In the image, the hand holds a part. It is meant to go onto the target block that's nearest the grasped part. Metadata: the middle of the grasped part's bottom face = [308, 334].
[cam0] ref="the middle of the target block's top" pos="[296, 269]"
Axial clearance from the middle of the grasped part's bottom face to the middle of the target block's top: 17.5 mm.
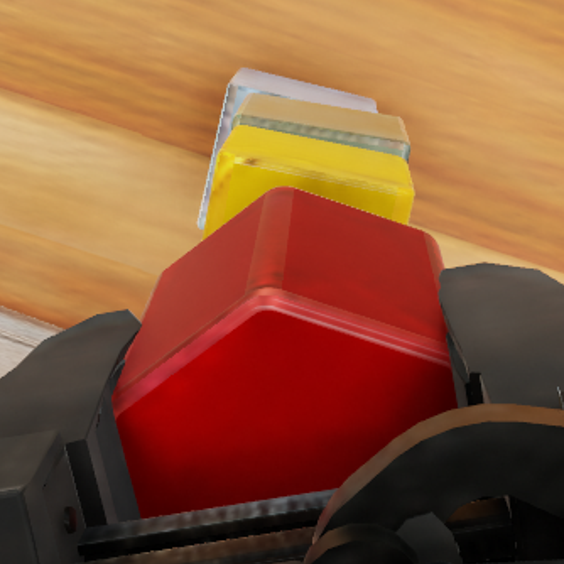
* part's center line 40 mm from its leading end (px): [300, 481]
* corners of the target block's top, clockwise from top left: [219, 150], [414, 190], [371, 382], [183, 345]
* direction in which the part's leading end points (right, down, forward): [0.03, -0.32, 0.95]
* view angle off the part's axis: 22 degrees
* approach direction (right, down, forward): [0.04, -0.26, 0.96]
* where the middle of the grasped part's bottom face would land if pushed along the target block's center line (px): [312, 297]
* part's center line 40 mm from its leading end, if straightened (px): [295, 459]

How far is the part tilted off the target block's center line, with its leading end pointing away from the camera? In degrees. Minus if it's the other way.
-3

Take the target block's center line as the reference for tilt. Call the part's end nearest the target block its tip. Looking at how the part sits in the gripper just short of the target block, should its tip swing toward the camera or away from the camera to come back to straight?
Its tip should swing 3° away from the camera.

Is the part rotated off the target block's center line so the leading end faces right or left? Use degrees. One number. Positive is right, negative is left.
-1

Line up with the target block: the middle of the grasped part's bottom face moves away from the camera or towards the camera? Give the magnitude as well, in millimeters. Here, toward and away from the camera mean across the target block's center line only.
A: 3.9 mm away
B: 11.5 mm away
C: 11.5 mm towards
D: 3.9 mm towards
D
